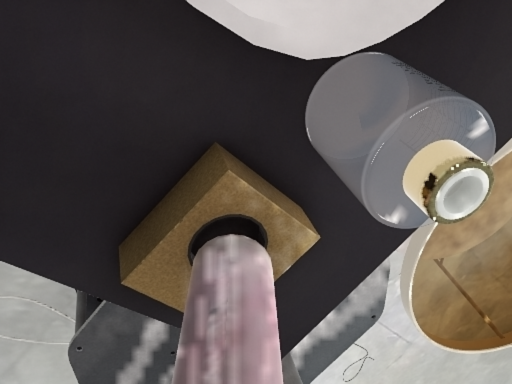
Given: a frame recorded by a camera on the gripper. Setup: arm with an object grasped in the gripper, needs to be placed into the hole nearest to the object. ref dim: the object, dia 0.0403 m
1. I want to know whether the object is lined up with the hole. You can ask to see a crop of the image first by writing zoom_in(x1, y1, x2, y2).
zoom_in(130, 104, 410, 384)
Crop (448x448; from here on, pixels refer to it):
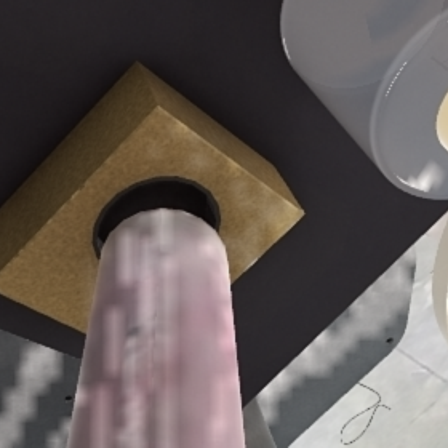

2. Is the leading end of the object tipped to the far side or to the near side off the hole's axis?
Far side

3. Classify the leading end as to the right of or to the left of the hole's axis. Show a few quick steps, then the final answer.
Leading end at (164, 264), hole at (157, 230)
Gap along the axis ≈ 17.4 mm
Pushed straight in, it lands at (151, 230)
Its miss has a component of 5.5 px left
Scale that way ≈ 2.97 px/mm
Offset = 5.5 / 2.97 = 1.9 mm
Answer: Left

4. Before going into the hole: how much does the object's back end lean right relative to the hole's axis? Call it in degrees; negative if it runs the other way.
-12
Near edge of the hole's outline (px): (141, 184)
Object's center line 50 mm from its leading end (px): (159, 371)
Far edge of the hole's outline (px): (173, 272)
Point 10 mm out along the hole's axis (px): (164, 249)
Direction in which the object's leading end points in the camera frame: [-0.02, -0.40, 0.92]
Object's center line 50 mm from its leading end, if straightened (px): (208, 387)
